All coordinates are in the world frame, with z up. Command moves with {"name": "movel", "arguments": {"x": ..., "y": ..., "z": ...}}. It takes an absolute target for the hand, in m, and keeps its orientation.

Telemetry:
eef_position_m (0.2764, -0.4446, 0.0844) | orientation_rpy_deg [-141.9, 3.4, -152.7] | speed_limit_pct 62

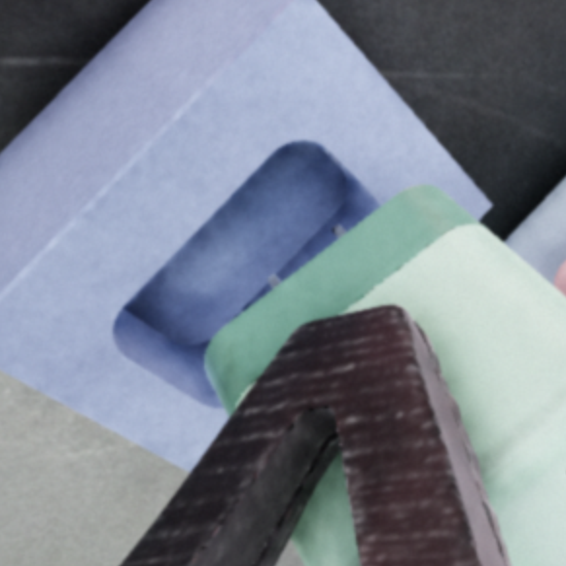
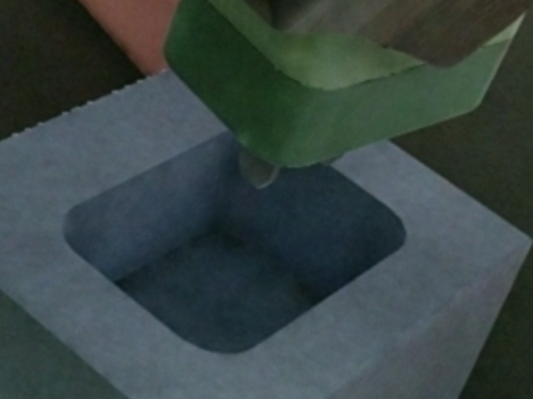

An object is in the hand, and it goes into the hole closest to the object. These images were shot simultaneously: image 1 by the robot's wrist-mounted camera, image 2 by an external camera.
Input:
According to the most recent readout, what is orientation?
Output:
[-141.9, 3.4, -152.7]
